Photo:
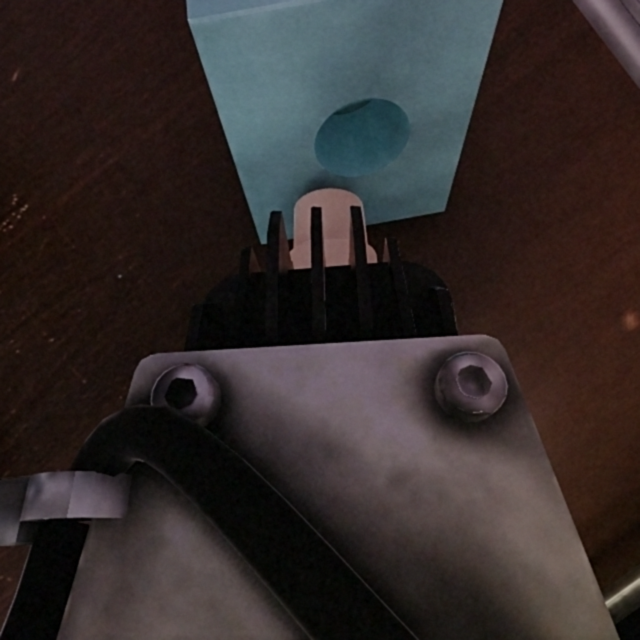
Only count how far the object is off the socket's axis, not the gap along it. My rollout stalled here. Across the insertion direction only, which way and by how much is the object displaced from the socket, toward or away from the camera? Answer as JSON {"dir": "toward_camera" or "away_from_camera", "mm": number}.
{"dir": "away_from_camera", "mm": 16.5}
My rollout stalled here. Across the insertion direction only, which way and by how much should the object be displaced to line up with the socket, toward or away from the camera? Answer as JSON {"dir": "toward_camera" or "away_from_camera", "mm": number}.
{"dir": "toward_camera", "mm": 16.5}
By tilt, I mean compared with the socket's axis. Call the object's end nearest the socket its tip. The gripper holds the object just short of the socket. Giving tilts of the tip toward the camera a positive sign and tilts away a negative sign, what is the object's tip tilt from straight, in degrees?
+5.9°
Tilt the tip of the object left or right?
Left
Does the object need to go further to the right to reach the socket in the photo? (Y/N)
Y
